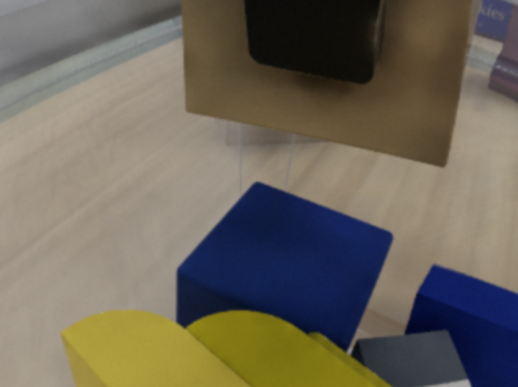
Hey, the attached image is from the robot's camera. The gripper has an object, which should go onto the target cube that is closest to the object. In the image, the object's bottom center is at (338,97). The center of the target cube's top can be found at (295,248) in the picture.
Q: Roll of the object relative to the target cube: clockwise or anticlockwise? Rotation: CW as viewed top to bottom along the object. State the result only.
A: clockwise
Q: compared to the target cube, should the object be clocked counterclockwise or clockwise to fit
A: counterclockwise
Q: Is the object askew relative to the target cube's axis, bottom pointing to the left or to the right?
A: right
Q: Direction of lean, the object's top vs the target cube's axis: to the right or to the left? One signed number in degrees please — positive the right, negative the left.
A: -8.3
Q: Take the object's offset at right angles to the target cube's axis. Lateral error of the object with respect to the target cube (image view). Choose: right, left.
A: Right
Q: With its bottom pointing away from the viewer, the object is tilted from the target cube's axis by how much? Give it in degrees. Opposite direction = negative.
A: -5.5
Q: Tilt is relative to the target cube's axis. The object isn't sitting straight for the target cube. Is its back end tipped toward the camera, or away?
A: Away
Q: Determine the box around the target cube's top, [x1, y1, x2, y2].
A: [173, 177, 396, 346]
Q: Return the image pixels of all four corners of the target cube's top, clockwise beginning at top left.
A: (255,177), (396,230), (348,346), (173,267)
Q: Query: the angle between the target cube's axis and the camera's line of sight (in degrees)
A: 47.5
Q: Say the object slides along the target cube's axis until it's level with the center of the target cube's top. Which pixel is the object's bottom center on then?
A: (303,250)
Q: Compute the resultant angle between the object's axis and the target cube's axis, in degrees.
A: 10.0
